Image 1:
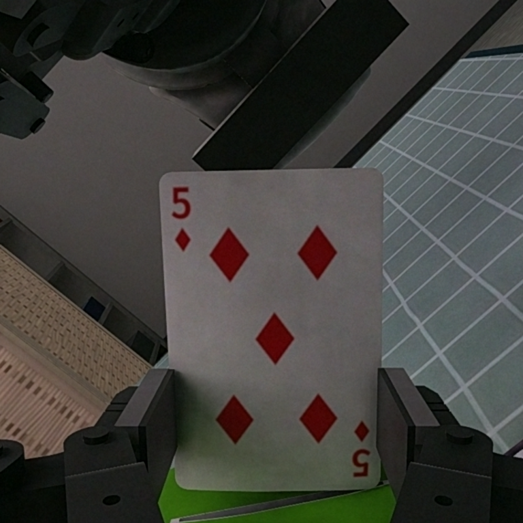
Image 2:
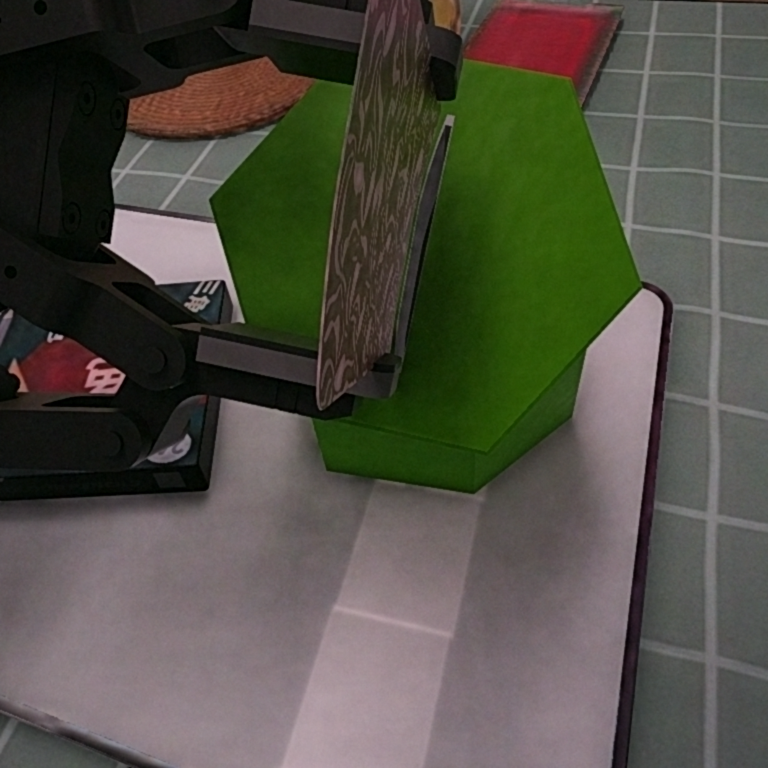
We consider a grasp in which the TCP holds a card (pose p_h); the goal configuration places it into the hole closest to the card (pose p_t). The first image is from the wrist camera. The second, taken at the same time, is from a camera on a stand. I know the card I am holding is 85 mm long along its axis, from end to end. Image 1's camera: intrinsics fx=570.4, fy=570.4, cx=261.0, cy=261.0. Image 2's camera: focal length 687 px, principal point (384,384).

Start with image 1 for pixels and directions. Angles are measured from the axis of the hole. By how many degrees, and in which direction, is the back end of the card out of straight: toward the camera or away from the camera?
2°, toward the camera

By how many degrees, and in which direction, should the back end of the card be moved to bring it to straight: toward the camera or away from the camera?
2°, away from the camera

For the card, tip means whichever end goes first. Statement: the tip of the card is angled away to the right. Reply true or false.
false

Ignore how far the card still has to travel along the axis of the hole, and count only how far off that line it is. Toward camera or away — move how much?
1.6 mm away from the camera.

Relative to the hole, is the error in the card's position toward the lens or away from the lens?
Toward the lens

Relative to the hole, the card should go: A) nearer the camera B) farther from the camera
B
